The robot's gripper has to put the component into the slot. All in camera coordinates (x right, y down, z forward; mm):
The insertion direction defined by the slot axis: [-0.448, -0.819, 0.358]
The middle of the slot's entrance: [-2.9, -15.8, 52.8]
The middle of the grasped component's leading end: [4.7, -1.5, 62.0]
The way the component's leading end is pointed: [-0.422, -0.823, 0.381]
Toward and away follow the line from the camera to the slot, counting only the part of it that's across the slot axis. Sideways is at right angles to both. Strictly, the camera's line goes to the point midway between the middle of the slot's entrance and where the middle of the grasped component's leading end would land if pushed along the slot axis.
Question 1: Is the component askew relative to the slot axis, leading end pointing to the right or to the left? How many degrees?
Right, 1°
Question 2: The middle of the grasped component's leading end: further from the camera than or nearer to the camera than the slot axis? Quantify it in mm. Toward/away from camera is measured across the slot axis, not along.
Further, 14.2 mm
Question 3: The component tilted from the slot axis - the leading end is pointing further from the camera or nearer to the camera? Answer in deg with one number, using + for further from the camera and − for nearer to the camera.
+2
